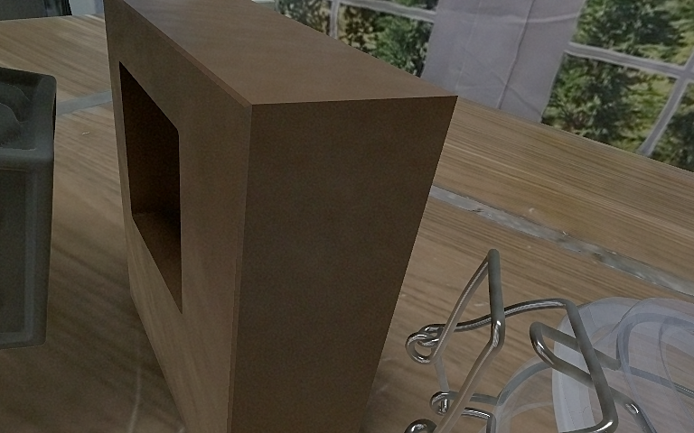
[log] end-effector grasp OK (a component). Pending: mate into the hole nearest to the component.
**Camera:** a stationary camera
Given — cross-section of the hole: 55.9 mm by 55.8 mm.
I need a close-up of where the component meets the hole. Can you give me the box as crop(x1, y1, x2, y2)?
crop(0, 0, 420, 420)
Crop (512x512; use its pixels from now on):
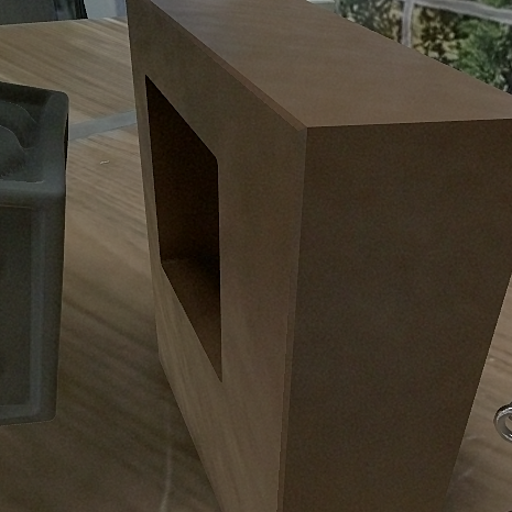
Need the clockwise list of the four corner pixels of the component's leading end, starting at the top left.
(70,91), (68,192), (57,424), (61,280)
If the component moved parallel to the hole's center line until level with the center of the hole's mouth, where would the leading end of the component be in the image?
(176,232)
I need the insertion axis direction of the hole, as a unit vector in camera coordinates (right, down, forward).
[0.81, -0.18, 0.56]
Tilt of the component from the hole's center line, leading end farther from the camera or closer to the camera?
closer
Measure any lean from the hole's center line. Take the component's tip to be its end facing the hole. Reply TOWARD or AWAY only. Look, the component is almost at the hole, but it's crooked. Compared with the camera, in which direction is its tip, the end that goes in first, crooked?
TOWARD
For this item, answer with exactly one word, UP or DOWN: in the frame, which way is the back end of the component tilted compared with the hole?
UP
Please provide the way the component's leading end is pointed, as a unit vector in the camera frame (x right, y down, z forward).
[0.84, 0.03, 0.54]
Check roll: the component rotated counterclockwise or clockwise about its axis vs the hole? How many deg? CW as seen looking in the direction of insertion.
1 deg clockwise
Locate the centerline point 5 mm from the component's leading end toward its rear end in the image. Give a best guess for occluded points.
(37,246)
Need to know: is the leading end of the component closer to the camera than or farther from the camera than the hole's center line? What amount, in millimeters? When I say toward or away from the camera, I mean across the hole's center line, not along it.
7.5 mm farther
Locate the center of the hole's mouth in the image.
(182,224)
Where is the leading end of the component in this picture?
(64,247)
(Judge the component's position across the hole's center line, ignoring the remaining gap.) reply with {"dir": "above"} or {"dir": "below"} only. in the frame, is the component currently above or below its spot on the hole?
{"dir": "below"}
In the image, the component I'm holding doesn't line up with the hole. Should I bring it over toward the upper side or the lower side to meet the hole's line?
upper
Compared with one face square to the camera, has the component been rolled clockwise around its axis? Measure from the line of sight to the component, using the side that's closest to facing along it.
yes
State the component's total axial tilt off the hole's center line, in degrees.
12
